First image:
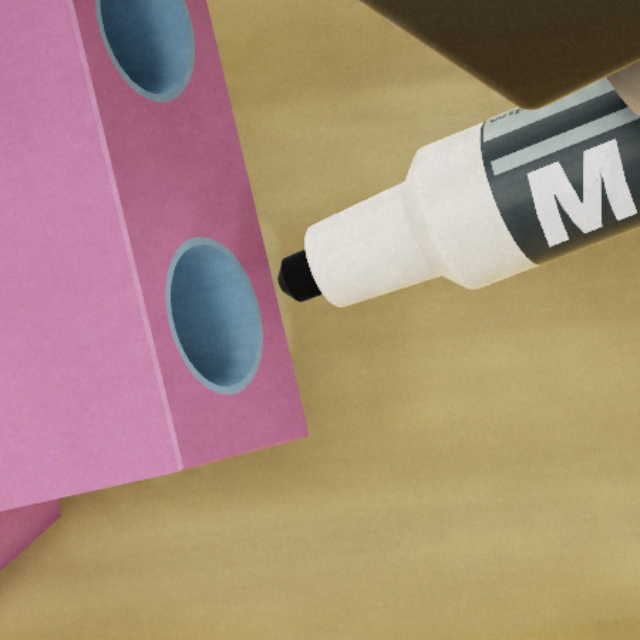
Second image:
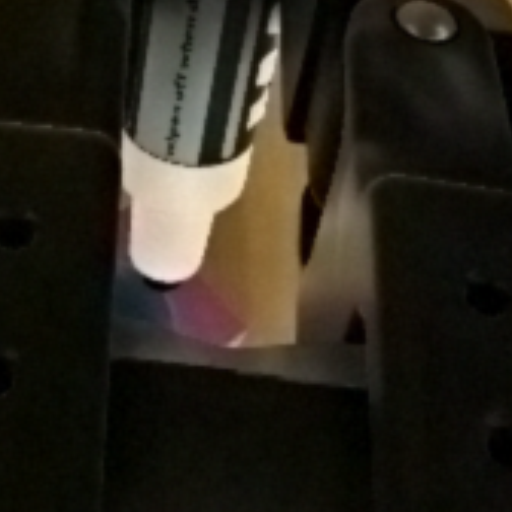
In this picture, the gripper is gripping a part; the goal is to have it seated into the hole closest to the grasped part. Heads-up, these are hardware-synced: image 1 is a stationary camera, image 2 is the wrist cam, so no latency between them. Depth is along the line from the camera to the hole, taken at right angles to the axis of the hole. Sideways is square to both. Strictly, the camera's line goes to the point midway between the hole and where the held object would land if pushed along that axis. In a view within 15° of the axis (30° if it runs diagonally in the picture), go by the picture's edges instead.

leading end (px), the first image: (282, 283)
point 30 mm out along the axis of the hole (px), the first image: (416, 264)
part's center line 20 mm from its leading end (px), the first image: (429, 226)
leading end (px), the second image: (160, 282)
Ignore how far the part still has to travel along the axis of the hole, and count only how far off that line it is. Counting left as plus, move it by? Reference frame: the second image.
3 mm
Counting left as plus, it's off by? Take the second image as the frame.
-3 mm
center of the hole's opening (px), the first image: (215, 315)
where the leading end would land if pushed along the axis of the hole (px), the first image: (193, 306)
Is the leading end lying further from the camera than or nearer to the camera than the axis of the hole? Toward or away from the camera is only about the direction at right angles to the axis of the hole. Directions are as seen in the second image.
nearer
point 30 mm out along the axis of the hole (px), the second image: (189, 186)
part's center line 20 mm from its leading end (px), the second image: (177, 182)
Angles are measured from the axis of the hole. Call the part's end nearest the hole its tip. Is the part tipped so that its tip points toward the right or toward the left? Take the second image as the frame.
Its tip points toward the right.
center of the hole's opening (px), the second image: (119, 311)
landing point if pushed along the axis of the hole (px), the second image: (129, 336)
